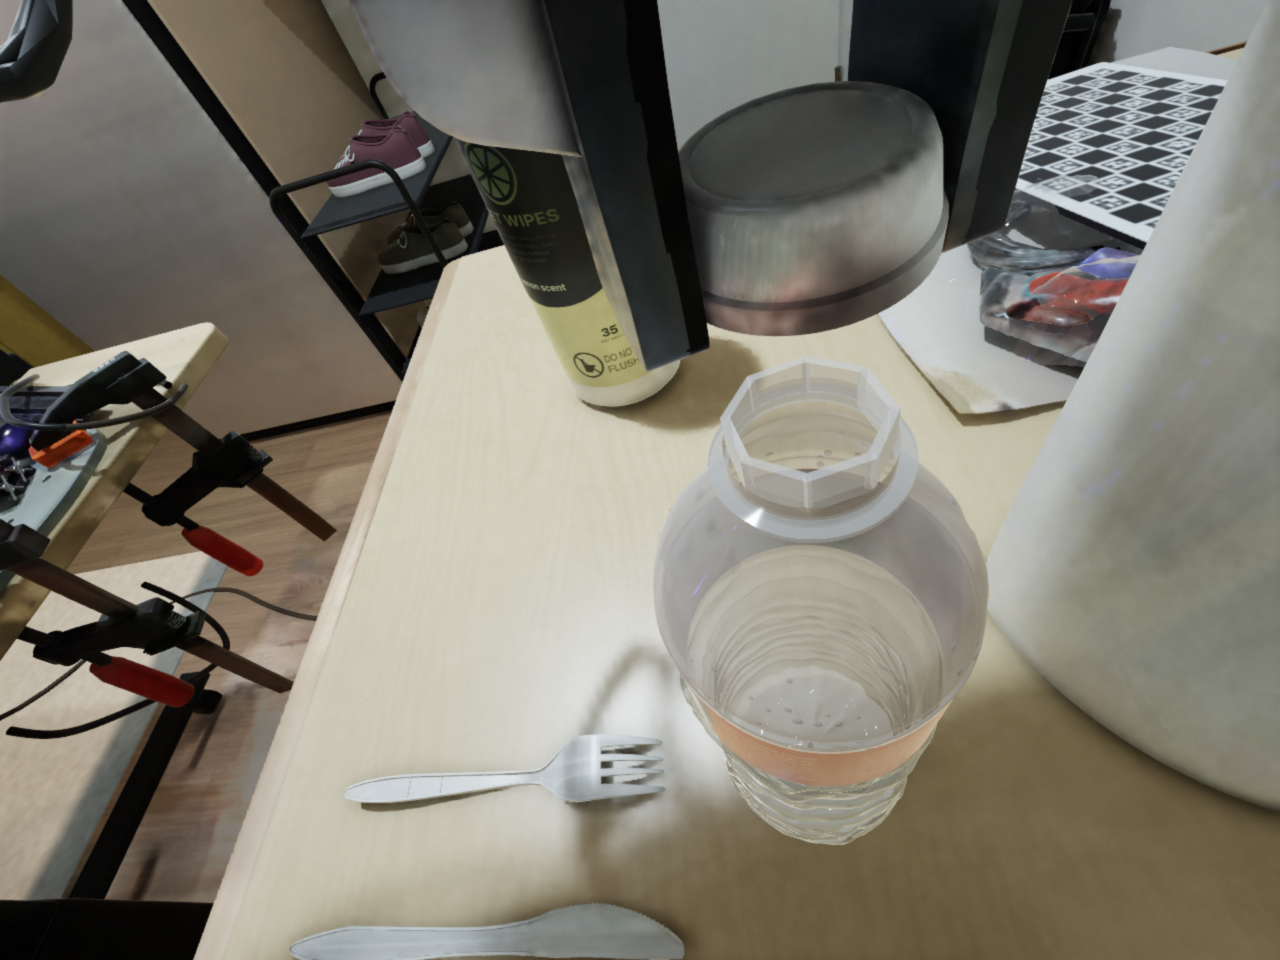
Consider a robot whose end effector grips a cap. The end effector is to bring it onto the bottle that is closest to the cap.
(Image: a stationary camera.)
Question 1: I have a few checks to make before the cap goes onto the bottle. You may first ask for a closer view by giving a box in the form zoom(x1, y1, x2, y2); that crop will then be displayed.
zoom(560, 100, 1090, 630)
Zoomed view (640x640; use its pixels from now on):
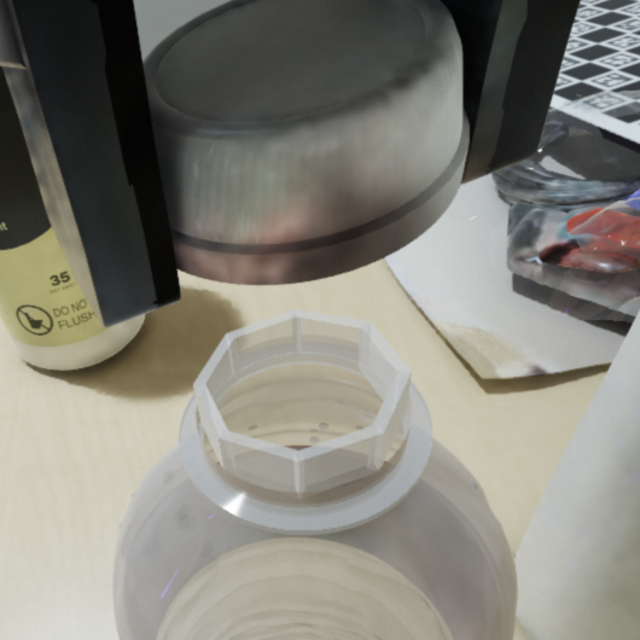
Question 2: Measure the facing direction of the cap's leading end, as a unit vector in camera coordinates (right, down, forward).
[0.24, 0.58, 0.78]
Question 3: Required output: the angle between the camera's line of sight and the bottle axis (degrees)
44°
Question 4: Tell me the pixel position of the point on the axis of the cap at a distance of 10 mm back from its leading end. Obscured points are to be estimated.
(283, 66)
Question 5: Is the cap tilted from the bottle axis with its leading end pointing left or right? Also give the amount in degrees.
0°
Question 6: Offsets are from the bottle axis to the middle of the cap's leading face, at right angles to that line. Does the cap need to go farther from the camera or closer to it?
Closer to the camera, by 2.3 mm.
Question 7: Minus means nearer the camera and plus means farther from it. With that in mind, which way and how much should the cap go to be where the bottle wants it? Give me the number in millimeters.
-2.3 mm
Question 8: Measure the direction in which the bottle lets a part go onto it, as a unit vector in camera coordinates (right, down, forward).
[0.24, 0.61, 0.76]
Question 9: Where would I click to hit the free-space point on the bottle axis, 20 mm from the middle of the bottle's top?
(294, 231)
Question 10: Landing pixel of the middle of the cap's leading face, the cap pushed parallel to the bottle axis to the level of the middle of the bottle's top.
(291, 364)
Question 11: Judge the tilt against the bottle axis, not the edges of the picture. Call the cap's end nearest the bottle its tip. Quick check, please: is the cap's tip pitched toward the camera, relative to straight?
No
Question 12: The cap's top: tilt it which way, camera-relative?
Away from the camera.
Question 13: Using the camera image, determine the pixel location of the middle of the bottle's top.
(297, 377)
